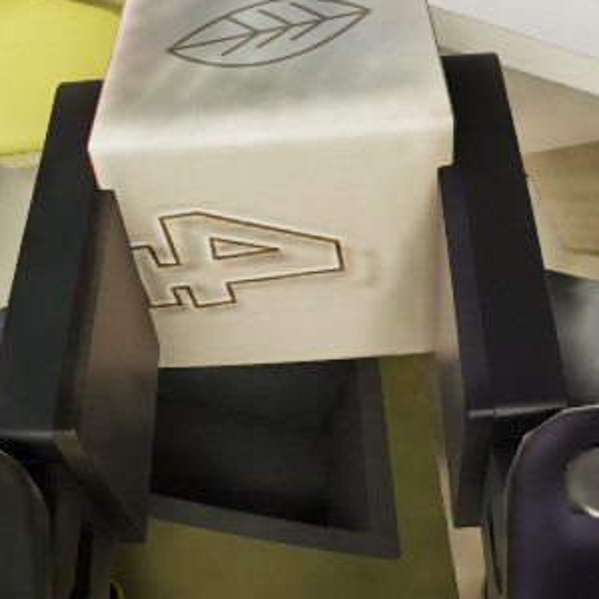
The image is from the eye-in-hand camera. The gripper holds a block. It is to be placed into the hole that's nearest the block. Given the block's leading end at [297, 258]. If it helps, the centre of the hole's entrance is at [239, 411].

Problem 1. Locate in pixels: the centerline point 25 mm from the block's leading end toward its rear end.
[273, 70]
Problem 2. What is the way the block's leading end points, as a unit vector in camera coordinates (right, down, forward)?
[0.09, 0.81, 0.58]
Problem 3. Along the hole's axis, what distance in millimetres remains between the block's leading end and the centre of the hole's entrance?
25.6 mm
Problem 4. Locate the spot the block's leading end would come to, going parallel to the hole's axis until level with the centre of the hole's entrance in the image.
[240, 419]
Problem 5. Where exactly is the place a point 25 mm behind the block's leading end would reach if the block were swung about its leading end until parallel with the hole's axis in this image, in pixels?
[368, 55]
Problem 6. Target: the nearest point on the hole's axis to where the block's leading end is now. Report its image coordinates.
[296, 250]
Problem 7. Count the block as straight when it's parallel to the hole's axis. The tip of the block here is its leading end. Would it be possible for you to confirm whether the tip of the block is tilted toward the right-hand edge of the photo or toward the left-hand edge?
It is tilted toward the right-hand edge.
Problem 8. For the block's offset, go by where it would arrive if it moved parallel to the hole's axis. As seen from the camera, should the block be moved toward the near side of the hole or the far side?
far
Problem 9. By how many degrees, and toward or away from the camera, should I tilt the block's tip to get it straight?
15.3 degrees, toward the camera.
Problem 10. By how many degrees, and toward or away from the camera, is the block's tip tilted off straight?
15.3 degrees, away from the camera.
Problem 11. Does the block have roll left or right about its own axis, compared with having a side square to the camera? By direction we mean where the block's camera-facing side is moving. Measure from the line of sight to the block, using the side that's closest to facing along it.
Left
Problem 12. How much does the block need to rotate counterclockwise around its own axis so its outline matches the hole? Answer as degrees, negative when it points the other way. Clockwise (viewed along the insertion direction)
-1.2
